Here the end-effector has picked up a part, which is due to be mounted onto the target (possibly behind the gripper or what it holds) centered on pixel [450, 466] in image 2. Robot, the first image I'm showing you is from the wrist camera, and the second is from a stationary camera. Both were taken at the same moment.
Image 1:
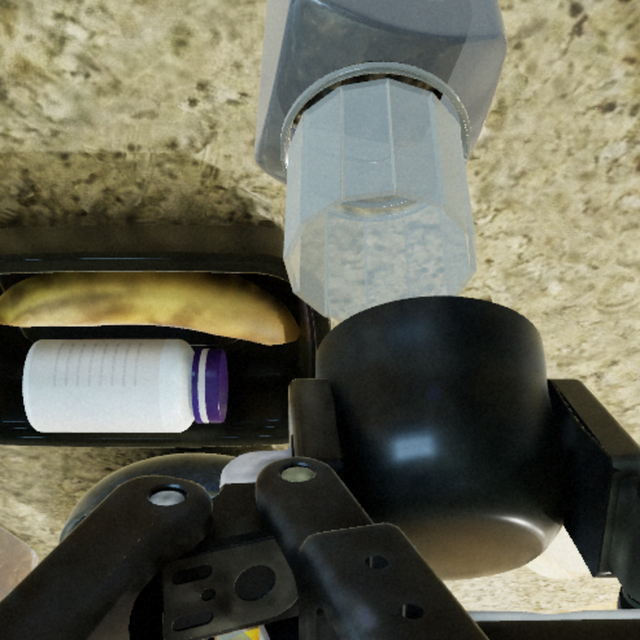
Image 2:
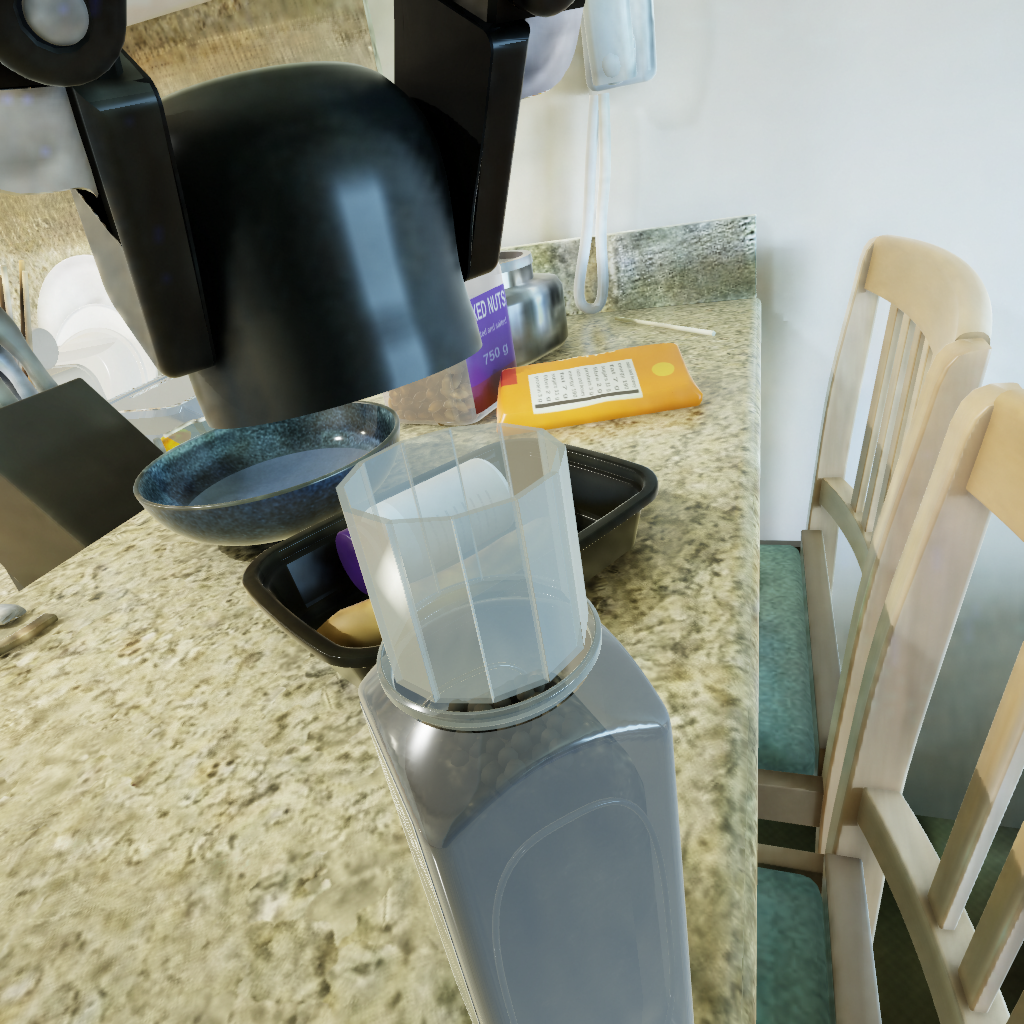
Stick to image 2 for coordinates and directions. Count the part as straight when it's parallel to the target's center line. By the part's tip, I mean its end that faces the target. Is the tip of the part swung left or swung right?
It's swung right.
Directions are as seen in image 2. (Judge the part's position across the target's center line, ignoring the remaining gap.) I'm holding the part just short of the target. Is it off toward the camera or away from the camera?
It's off away from the camera.
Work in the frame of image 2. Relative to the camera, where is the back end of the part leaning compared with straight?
Away from the camera
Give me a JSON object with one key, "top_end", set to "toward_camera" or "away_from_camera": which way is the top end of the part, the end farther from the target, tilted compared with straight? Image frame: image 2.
{"top_end": "away_from_camera"}
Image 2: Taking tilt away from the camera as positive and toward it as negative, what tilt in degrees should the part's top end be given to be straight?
-6°
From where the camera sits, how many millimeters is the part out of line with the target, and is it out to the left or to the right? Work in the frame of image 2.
13 mm, to the left
